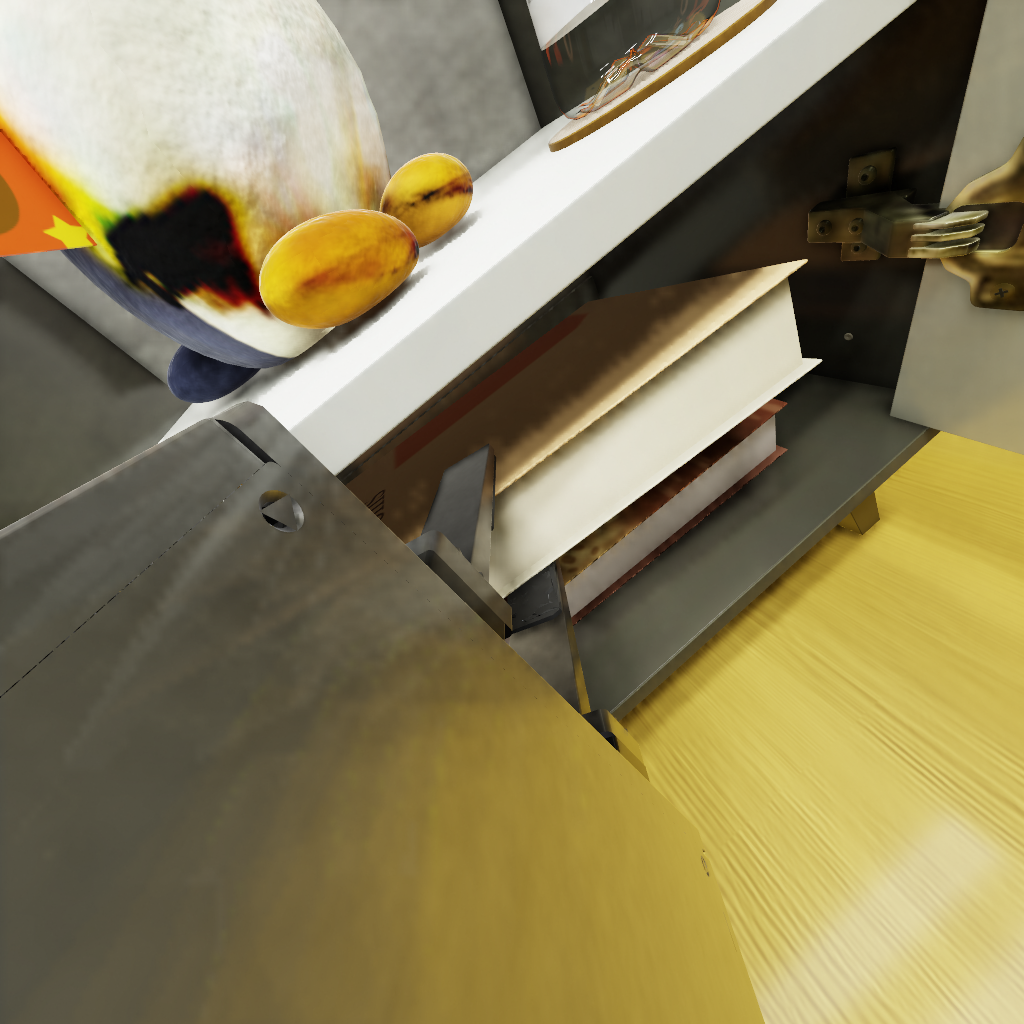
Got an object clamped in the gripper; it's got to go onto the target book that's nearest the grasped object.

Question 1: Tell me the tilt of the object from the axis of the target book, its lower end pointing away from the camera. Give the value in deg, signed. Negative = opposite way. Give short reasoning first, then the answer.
Lower end at (521, 474)
30 mm back along its center line: (493, 435)
If it were straight, that would be at (496, 438)
The difference has a component of 4.9 px further from the camera
At about 0.89 px/mm, that's 4.9 / 0.89 = 5.5 mm
Its top leans asin(5.5 / 30) = 11° that way, so its lower end points nearer to the camera
=> -11

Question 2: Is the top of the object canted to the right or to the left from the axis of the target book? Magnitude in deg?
left, 1°

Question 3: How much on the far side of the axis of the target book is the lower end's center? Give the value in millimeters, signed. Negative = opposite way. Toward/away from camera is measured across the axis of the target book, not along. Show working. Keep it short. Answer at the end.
Lower end at (521, 474), target book at (540, 483)
Gap along the axis ≈ 42.6 mm
Pushed straight on, it lands at (550, 516)
Its miss has a component of 33.5 px nearer to the camera
Scale that way ≈ 0.92 px/mm
Offset = 33.5 / 0.92 = 36.4 mm
=> -36.4

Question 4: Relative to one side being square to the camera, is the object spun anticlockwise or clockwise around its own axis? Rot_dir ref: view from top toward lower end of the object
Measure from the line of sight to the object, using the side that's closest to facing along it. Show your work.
Across its lower end, its midline runs from (364, 592) to (681, 354)
Square to the camera, that would run from (365, 584) to (690, 355)
So it's rolled about 4° anticlockwise
=> anticlockwise

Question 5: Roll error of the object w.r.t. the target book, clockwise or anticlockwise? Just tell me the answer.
clockwise
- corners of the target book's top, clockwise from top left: (381, 535), (609, 353), (789, 401), (426, 696)
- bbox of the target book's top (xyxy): [381, 353, 789, 696]
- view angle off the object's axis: 65°
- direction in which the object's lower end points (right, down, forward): [0.53, 0.69, 0.49]
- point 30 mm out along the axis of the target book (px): (522, 454)
